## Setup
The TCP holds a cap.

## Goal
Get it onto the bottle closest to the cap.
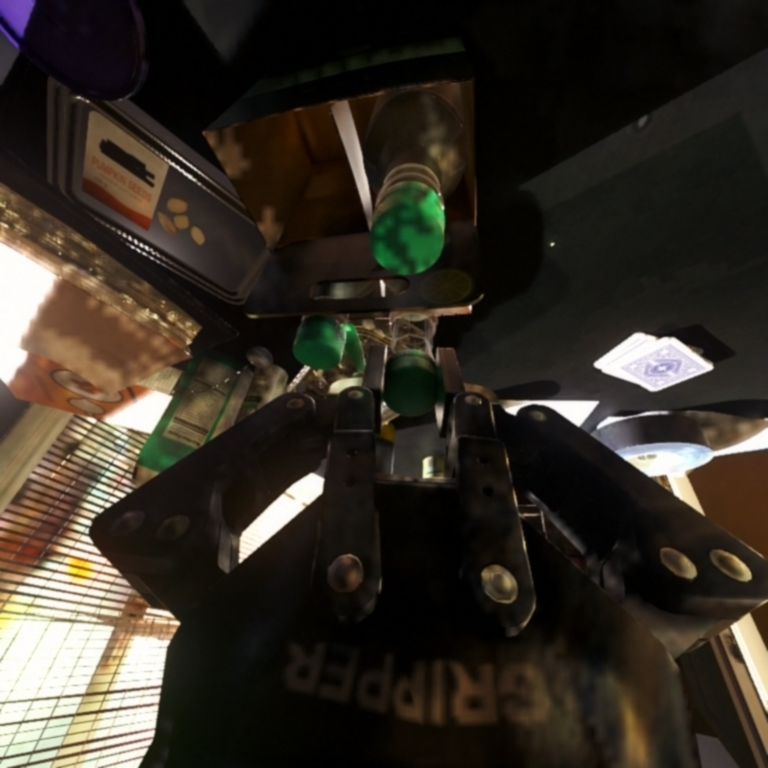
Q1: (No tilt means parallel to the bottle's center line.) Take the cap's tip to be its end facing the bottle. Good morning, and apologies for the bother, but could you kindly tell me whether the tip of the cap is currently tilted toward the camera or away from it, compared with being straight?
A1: Away

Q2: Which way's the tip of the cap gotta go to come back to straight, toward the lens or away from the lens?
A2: Toward

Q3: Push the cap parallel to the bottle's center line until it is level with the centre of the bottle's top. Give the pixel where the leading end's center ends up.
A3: (411, 348)

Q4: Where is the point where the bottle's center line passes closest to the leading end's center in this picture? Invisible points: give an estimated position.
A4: (409, 373)

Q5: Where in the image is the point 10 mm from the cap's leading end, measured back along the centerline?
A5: (410, 384)

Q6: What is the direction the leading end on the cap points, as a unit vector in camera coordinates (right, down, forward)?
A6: [0.06, -0.51, 0.86]

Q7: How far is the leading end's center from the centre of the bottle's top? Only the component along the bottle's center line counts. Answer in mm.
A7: 15 mm

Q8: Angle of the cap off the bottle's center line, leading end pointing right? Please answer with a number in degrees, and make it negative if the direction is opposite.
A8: -2

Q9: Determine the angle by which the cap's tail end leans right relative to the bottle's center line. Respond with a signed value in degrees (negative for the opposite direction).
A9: 2

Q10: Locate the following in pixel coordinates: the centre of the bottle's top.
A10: (411, 348)

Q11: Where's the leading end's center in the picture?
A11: (410, 373)
